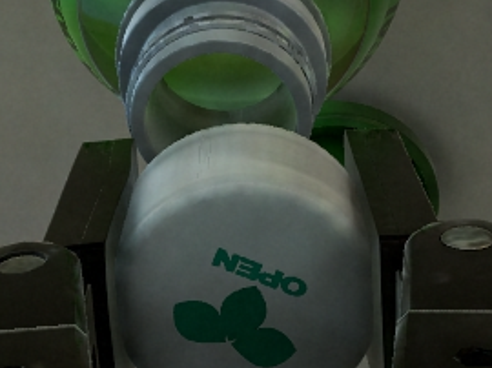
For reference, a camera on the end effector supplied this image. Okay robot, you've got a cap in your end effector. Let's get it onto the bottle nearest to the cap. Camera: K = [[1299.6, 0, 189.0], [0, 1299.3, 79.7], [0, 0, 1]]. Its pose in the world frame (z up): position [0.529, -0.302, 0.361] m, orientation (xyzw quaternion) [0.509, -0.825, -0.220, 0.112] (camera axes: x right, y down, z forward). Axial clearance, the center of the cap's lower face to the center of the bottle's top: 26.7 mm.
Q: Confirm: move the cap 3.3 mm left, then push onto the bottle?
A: No. Swing the cap's tail end 9 deg to the far side, pivoting on its leading end. Then make that move, and slide it straight on.
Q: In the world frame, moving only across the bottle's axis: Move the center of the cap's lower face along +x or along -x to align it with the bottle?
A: +x
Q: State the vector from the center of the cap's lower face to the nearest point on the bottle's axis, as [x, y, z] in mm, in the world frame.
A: [1.6, 2.9, 0.0]
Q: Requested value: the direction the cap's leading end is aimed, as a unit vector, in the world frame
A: [-0.14, 0.07, -0.99]
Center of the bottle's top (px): (220, 121)
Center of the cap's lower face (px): (244, 235)
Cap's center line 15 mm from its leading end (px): (245, 296)
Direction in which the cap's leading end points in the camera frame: [0.04, -0.33, 0.94]
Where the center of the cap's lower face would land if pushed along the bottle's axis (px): (244, 122)
